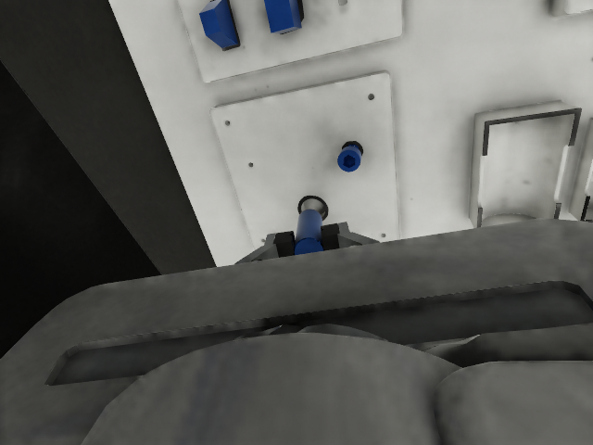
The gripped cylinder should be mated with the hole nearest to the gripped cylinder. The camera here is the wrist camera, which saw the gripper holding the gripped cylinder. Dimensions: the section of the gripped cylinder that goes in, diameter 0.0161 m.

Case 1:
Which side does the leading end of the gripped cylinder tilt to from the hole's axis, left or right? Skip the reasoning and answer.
Left

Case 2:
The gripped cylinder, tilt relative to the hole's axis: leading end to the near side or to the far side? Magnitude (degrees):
Far side, 15°

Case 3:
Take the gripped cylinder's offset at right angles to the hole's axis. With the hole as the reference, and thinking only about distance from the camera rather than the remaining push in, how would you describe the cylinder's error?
Further from the camera than the target
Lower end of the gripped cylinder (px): [310, 220]
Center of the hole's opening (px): [313, 209]
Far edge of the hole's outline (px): [308, 219]
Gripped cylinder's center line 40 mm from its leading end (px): [309, 243]
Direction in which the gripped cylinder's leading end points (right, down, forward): [0.06, -0.33, 0.94]
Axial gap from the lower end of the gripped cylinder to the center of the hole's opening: 10.6 mm
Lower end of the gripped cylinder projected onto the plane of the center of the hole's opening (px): [313, 212]
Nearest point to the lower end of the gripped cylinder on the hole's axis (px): [309, 217]
